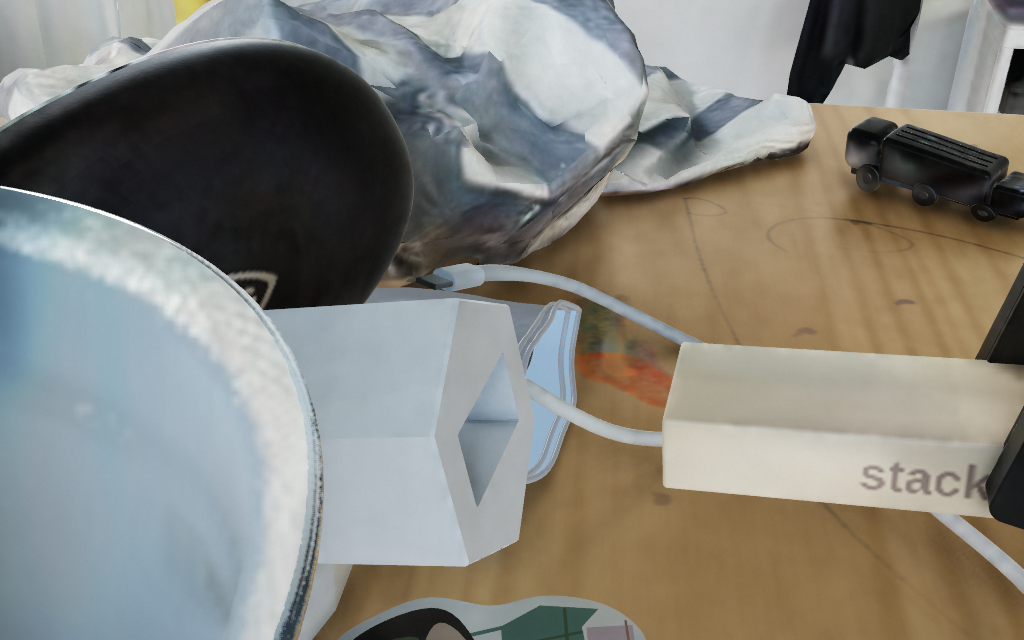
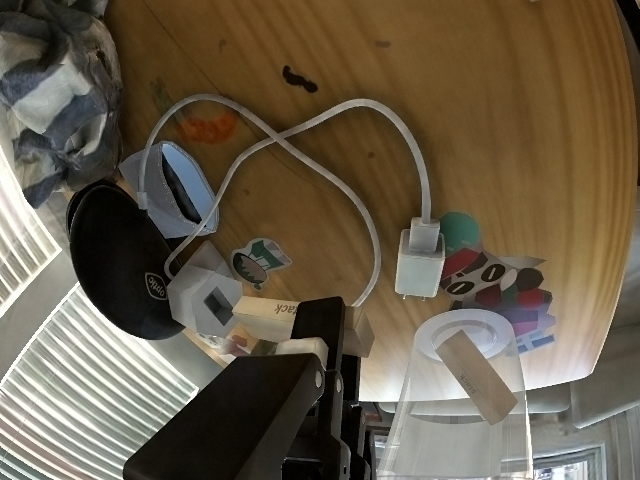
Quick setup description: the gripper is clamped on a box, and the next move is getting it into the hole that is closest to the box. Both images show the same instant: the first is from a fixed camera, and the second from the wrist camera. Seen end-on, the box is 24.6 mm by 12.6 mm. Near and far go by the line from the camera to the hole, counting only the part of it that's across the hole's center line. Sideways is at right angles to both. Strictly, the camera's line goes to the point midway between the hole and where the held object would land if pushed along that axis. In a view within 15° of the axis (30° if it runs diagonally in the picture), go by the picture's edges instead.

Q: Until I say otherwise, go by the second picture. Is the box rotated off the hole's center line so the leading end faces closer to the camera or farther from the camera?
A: closer
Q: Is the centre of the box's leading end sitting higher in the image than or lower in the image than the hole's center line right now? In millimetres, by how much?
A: 0 mm
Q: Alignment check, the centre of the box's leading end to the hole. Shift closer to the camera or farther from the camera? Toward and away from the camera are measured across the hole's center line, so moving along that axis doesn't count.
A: farther
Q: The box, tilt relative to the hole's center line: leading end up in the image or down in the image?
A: down
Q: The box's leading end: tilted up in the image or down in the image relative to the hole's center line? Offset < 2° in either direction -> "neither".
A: down
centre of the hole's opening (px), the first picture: [490, 426]
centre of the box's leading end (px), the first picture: [672, 411]
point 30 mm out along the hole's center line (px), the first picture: [666, 422]
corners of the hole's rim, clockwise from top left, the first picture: [503, 351], [519, 419], [477, 508], [457, 434]
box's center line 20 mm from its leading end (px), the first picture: [800, 421]
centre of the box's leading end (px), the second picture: [247, 316]
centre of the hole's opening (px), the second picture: [220, 306]
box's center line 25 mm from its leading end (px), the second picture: [279, 322]
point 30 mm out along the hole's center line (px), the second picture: [248, 317]
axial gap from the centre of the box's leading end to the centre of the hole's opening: 31 mm
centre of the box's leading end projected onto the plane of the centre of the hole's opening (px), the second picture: [218, 305]
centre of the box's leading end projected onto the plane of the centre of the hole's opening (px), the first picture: [492, 416]
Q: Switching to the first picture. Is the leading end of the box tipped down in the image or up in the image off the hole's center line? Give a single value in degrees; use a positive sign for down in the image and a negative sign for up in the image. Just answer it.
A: -6
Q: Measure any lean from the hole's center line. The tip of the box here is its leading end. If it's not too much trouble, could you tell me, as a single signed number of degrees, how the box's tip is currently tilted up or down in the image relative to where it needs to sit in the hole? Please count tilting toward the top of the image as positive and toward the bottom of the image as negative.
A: +6°
